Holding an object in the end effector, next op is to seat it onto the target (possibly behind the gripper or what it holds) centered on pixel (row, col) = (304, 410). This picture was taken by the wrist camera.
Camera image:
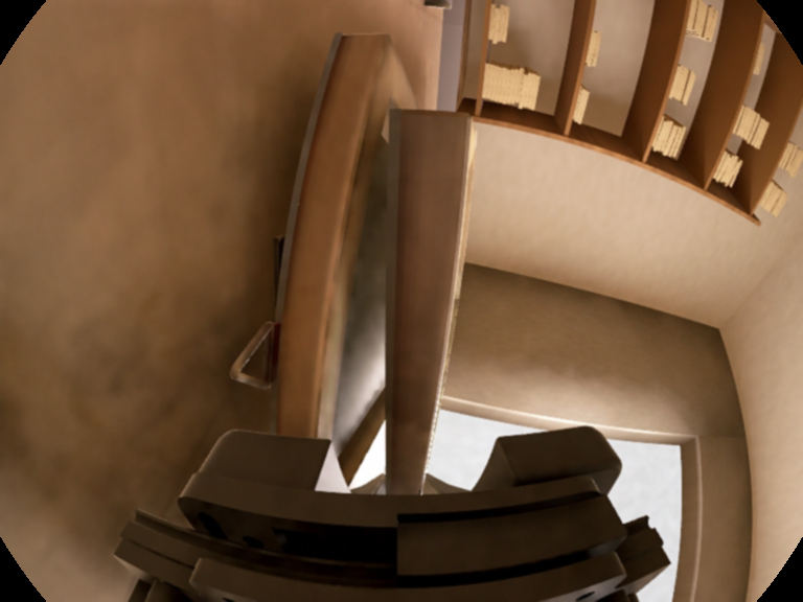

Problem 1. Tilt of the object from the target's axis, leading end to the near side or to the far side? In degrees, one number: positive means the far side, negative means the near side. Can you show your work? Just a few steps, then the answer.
If it were straight, the object would be seen about 86° from end-on
It's seen about 85° from end-on
Its rear end leans 86 - 85 = 1° to the near side, so its leading end points to the far side
Answer: 1
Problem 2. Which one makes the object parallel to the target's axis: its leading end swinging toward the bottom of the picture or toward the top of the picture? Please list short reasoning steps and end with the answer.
Leading end at (436, 284)
10 mm back along its center line: (453, 286)
If it were straight, that would be at (453, 288)
The difference has a component of 1.2 px toward the top of the picture
At about 1.74 px/mm, that's 1.2 / 1.74 = 0.7 mm
Its rear end leans asin(0.7 / 10) = 4° that way, so its leading end points toward the bottom of the picture
Answer: up
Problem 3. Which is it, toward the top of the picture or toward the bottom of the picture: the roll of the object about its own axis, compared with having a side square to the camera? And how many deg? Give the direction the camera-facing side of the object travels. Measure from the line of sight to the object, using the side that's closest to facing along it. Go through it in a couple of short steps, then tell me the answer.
Across its leading end, its midline runs from (424, 390) to (448, 127)
Square to the camera, that would run from (414, 424) to (453, 144)
So it's rolled about 27° toward the bottom of the picture
Answer: down, 27 degrees
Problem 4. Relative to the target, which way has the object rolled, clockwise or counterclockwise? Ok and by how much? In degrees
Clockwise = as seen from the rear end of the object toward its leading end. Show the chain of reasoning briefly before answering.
Across its leading end, its midline runs from (424, 390) to (448, 127)
Matched to the target, that would run from (417, 418) to (452, 138)
So it's rolled about 21° counterclockwise
Answer: counterclockwise, 21 degrees
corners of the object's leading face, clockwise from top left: (389, 109), (460, 129), (443, 312), (386, 531)
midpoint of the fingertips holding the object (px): (402, 480)
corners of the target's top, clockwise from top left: (388, 27), (449, 195), (414, 369), (309, 570)
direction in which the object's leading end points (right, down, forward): [-0.97, -0.14, 0.18]
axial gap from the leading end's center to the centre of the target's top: 10.7 mm
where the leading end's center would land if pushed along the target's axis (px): (418, 280)
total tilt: 4 degrees
